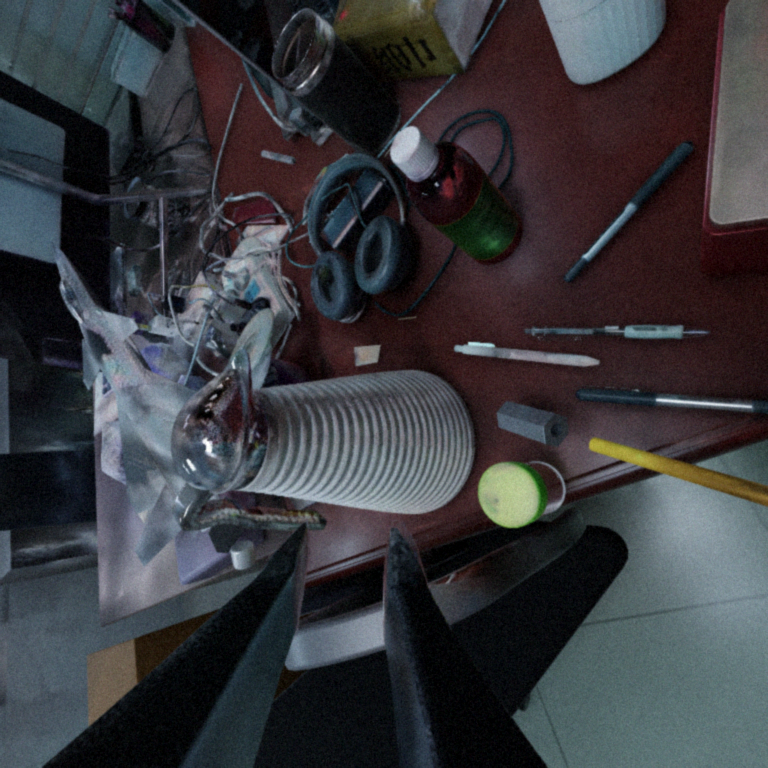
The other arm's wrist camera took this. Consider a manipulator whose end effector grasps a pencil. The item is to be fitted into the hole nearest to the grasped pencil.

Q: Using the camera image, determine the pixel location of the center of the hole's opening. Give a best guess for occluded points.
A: (556, 430)

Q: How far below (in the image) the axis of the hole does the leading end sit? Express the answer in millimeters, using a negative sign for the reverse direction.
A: 1.5

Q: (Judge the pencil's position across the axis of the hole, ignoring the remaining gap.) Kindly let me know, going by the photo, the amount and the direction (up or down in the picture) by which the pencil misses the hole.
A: Down, 1.5 mm

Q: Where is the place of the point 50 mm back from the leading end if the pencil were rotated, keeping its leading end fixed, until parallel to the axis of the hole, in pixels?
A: (673, 468)

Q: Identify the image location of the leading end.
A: (594, 444)

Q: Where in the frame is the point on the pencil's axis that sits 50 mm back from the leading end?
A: (674, 468)

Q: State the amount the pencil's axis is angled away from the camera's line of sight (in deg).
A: 55 degrees

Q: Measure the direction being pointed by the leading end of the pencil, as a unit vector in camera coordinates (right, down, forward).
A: [-0.42, -0.13, 0.90]

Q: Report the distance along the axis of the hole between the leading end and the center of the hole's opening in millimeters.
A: 32.2 mm

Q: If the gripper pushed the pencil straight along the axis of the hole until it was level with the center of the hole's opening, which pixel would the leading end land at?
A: (555, 432)

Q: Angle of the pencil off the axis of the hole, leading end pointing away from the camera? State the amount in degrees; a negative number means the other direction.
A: -1
